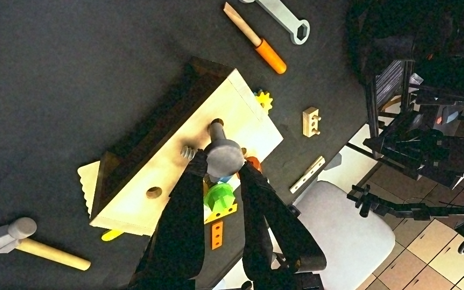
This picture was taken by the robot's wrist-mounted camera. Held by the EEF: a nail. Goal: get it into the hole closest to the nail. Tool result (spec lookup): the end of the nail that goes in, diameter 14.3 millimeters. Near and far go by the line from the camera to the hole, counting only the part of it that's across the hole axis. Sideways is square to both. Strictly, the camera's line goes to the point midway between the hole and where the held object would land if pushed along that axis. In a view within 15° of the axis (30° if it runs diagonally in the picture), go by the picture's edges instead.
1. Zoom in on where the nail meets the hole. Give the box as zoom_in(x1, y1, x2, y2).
zoom_in(170, 90, 270, 190)
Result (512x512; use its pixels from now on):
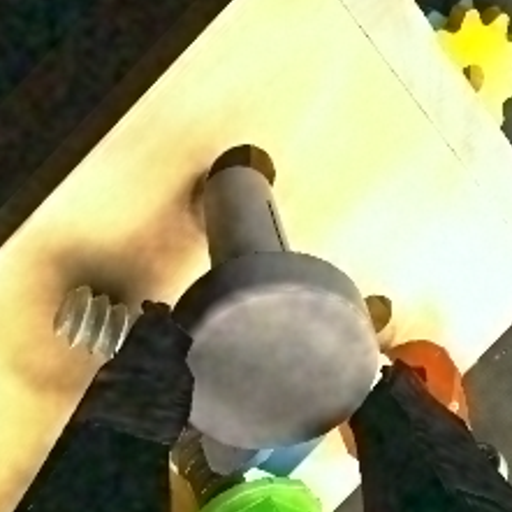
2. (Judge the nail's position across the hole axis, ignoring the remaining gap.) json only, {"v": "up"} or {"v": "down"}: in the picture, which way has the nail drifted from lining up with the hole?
{"v": "down"}
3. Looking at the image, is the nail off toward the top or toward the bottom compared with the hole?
It's off toward the bottom of the image.
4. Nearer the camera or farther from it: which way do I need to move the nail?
Farther from it.
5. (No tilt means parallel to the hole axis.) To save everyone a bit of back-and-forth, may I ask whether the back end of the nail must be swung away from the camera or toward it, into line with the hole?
Away
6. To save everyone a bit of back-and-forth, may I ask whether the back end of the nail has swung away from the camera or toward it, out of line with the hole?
Toward
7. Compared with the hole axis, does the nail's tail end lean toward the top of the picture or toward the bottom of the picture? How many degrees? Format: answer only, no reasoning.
15.9 degrees down
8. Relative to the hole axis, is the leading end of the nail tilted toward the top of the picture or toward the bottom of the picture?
up
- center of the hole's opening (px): (241, 180)
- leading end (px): (237, 197)
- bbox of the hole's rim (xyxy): [206, 145, 274, 214]
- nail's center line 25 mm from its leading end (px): (252, 266)
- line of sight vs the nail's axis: 30.0 degrees
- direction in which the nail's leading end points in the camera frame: [-0.18, -0.56, 0.81]
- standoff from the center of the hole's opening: 6.1 mm
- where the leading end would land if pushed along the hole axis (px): (225, 185)
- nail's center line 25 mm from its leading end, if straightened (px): (294, 252)
